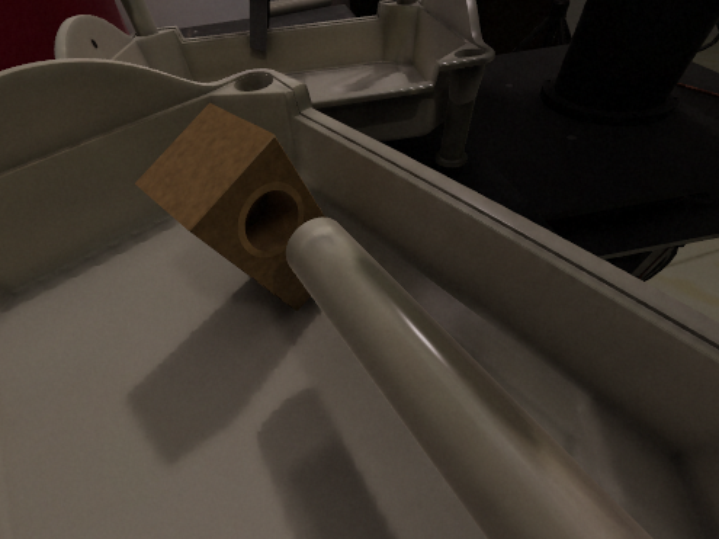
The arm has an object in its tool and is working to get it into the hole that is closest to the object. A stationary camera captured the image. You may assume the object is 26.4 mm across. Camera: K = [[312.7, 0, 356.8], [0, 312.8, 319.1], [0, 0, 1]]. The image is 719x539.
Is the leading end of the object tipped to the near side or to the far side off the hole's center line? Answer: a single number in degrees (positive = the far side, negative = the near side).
9
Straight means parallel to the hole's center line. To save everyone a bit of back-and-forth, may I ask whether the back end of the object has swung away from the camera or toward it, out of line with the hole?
Toward
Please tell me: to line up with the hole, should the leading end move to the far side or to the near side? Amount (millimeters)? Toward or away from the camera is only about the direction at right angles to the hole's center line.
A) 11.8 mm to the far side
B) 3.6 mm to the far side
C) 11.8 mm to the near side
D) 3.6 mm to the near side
D
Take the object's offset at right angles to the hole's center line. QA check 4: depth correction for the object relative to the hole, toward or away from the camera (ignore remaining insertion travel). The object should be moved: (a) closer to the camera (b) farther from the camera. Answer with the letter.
a
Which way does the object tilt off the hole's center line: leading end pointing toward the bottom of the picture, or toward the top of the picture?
Up
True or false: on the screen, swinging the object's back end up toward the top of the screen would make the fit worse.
False
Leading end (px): (315, 247)
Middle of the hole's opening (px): (273, 222)
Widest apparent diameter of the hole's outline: 64 px
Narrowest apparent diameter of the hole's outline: 50 px
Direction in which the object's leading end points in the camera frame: [-0.53, -0.66, 0.53]
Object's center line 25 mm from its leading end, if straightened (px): (360, 277)
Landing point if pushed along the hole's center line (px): (280, 223)
